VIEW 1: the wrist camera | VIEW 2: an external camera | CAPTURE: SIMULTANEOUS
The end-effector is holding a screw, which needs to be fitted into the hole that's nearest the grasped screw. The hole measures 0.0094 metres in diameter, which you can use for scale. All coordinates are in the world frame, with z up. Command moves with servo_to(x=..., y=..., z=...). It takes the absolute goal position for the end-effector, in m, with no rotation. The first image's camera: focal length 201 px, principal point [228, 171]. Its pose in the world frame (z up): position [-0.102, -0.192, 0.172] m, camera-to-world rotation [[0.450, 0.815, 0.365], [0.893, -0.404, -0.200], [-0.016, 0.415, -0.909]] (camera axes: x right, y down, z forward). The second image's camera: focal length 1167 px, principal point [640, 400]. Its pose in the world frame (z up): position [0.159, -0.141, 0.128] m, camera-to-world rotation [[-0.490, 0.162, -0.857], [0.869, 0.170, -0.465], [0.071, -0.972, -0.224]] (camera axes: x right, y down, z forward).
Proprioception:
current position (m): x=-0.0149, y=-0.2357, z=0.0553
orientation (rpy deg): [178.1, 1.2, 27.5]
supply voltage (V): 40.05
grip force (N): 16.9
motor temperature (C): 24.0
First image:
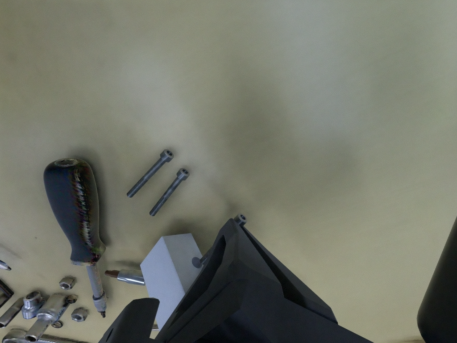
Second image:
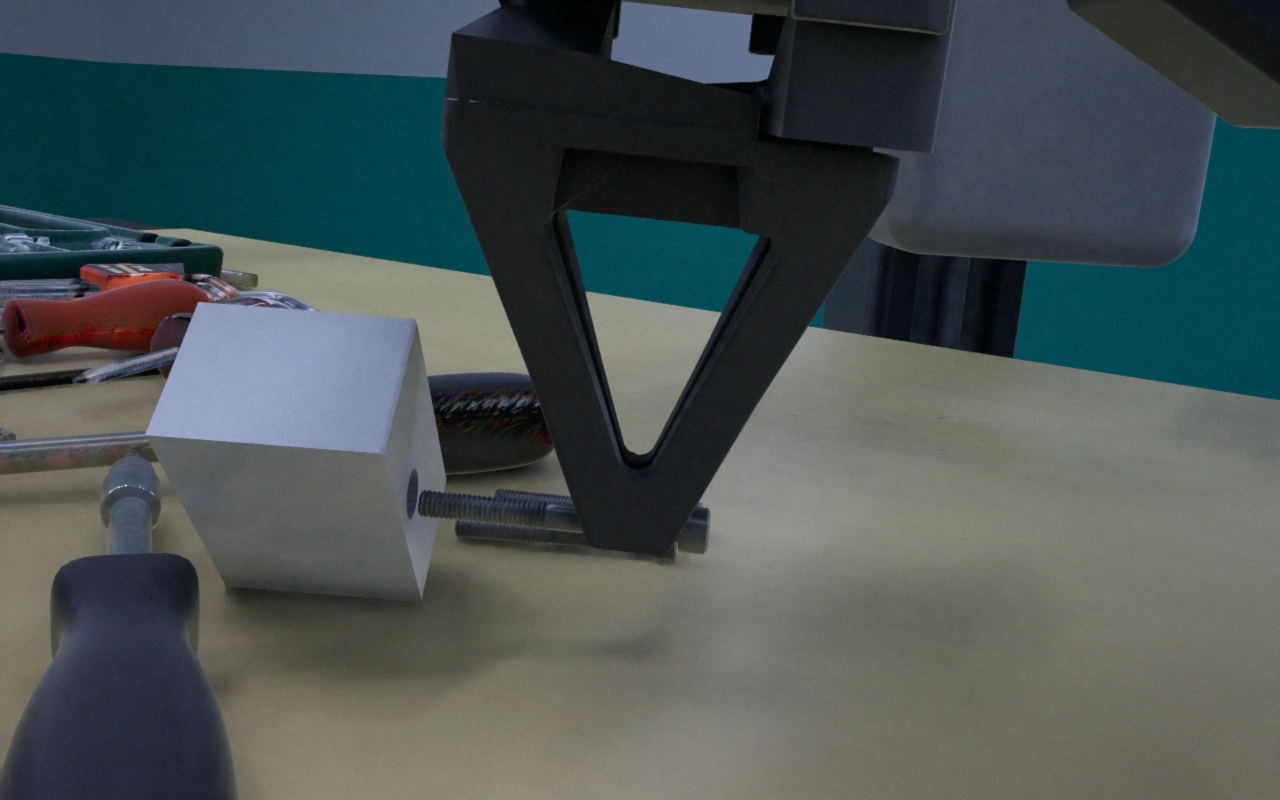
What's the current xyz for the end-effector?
x=-0.0149, y=-0.2357, z=0.0553
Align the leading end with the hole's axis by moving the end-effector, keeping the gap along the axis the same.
servo_to(x=-0.0177, y=-0.2371, z=0.0559)
